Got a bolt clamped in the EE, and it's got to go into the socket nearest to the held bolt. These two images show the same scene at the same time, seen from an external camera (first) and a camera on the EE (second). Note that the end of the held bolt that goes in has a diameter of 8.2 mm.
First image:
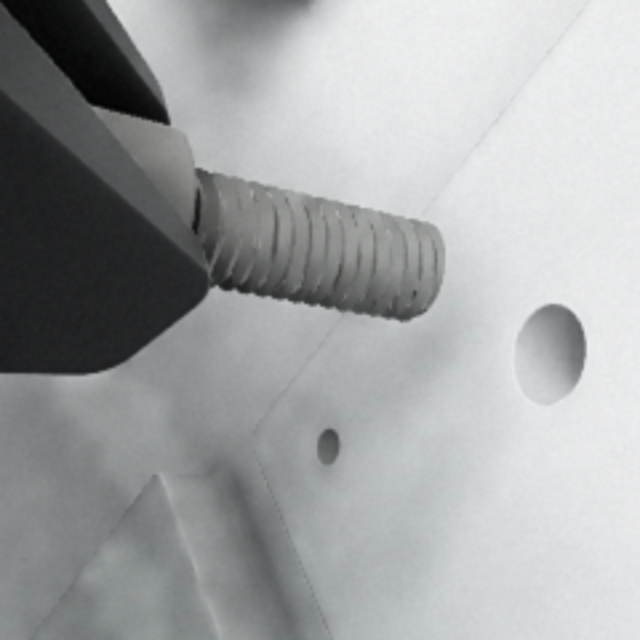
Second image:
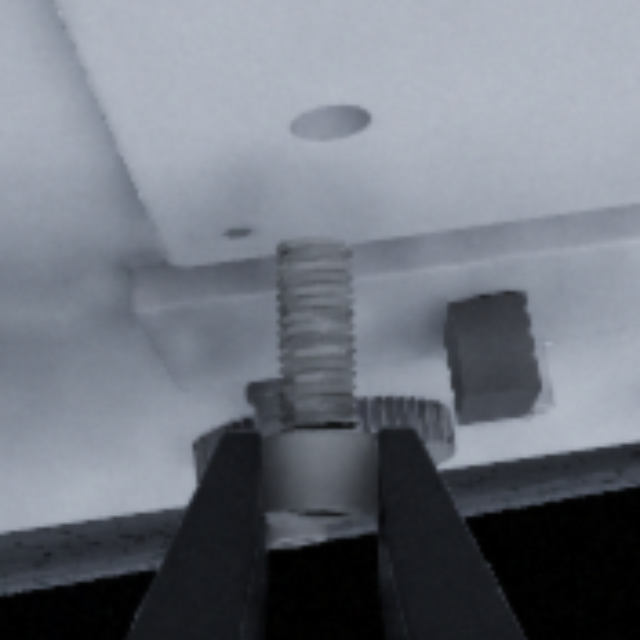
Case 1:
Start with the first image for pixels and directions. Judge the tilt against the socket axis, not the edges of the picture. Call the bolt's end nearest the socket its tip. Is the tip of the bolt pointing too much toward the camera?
Yes
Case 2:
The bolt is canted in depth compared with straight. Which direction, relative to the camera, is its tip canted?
Toward the camera
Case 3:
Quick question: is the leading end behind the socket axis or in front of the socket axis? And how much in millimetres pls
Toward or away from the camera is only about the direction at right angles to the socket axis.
Behind, 0.8 mm
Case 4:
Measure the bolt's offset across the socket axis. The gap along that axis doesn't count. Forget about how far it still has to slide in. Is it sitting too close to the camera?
No
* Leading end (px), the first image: [417, 272]
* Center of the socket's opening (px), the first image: [547, 354]
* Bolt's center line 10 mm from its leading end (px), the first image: [299, 248]
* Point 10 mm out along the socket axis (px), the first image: [460, 340]
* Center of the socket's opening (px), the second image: [330, 125]
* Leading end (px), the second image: [314, 246]
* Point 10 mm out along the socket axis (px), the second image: [343, 209]
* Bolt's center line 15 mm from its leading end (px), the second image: [317, 387]
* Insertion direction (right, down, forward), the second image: [-0.14, -0.96, 0.22]
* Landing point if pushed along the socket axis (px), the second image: [295, 117]
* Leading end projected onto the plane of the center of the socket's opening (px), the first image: [550, 300]
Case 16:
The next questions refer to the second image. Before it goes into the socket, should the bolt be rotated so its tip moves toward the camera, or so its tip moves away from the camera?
It should be rotated so its tip moves away from the camera.
